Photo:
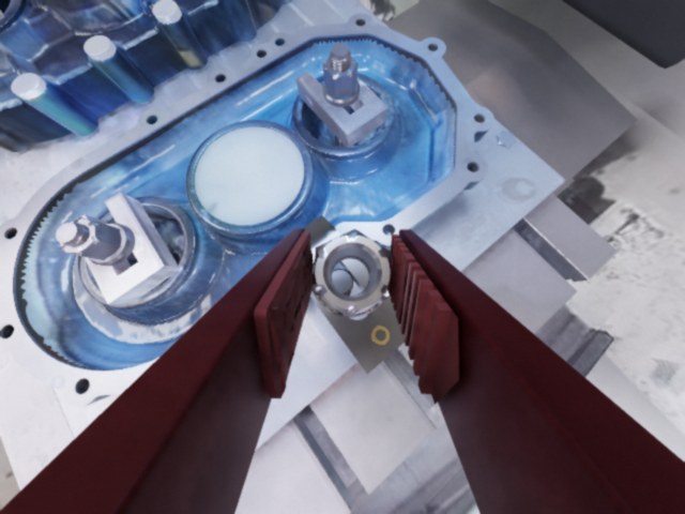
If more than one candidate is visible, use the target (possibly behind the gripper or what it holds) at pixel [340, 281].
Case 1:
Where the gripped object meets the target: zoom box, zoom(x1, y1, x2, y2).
zoom(280, 220, 410, 350)
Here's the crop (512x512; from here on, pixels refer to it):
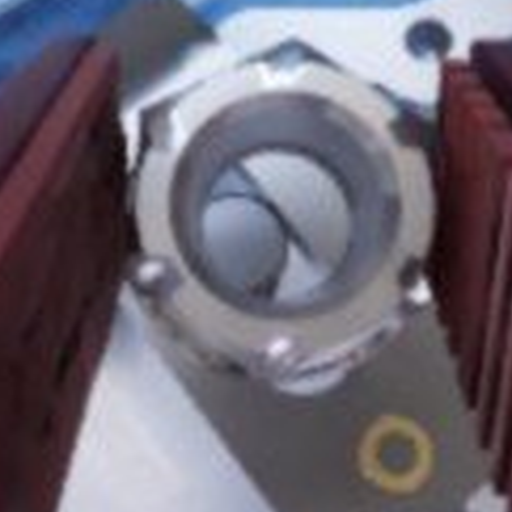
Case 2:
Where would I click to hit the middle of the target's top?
(235, 243)
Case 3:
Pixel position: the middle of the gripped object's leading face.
(276, 225)
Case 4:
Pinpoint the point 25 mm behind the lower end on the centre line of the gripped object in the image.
(285, 202)
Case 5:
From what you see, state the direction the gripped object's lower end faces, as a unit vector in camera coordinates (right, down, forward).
[0.01, 0.16, 0.99]
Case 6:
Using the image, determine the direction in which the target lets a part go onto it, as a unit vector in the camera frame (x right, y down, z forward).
[0.01, 0.22, 0.98]
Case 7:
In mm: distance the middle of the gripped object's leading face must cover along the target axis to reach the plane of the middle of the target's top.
Hard to tell when looking along the axis: about 22 to 35 mm. A side view would settle it.
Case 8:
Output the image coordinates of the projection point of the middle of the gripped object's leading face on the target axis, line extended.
(229, 215)
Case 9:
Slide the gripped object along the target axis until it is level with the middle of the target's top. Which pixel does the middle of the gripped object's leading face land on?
(271, 250)
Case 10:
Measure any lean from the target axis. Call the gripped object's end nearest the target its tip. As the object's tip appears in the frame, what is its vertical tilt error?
Tip tilted up
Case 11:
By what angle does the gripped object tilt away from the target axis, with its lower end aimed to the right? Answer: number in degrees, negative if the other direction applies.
0
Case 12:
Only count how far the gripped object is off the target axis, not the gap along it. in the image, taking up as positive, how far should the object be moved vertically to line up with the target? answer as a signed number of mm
+1.1 mm
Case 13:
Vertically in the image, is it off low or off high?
Low
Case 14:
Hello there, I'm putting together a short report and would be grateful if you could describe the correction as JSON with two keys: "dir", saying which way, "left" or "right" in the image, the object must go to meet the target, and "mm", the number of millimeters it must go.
{"dir": "left", "mm": 4.9}
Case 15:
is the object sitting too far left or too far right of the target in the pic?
too far right
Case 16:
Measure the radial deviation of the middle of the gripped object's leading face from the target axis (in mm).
5.0 mm
